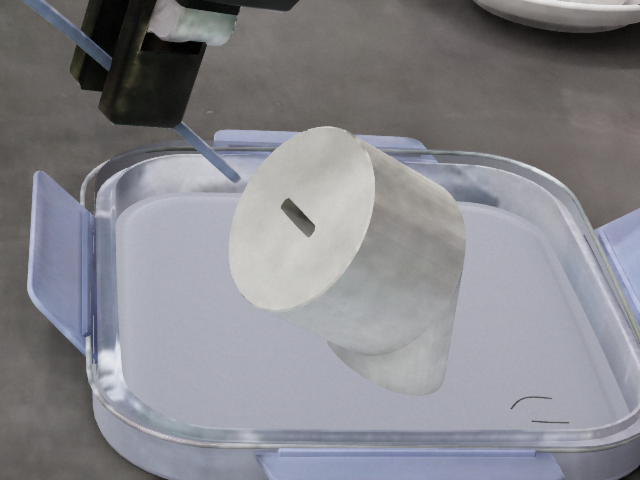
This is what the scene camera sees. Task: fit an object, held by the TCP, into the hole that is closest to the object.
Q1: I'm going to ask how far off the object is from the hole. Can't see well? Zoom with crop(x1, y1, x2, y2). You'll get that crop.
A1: crop(90, 50, 340, 300)
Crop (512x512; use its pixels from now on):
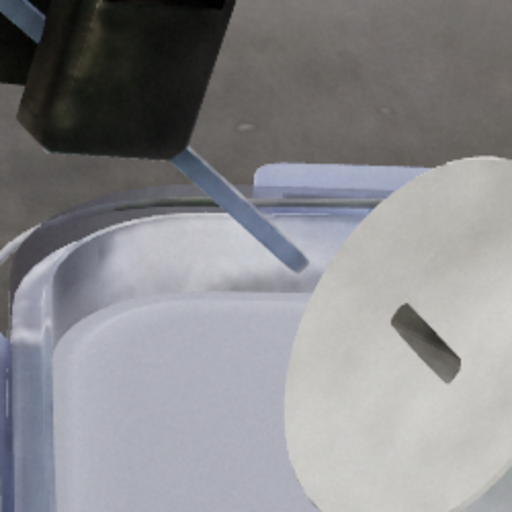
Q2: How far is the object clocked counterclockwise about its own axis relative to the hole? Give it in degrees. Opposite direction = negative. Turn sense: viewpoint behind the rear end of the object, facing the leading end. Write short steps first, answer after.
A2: Across its leading end, its midline runs from x=286, y=263 to x=299, y=248
Matched to the hole, that would run from x=286, y=262 to x=299, y=248
So it's rolled about 1° counterclockwise
Answer: 1
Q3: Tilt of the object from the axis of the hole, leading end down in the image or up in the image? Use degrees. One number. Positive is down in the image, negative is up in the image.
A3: 9
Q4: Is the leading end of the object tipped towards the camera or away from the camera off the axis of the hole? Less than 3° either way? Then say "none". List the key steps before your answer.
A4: If it were straight, the object would be seen about 52° from end-on
It's seen about 47° from end-on
Its rear end leans 52 - 47 = 5° towards the camera, so its leading end points away from the camera
Answer: away
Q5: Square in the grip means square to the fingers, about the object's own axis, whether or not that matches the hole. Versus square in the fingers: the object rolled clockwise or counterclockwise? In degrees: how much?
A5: counterclockwise, 1°
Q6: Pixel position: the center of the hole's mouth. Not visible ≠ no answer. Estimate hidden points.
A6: x=425, y=342
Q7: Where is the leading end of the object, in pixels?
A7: x=292, y=255
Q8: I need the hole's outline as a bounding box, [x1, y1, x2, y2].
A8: [387, 299, 465, 387]
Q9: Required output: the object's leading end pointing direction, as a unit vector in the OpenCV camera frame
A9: [0.53, 0.45, 0.72]
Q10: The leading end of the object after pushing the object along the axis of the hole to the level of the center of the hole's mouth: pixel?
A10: x=432, y=329
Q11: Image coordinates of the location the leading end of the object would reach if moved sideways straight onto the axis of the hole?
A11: x=285, y=269
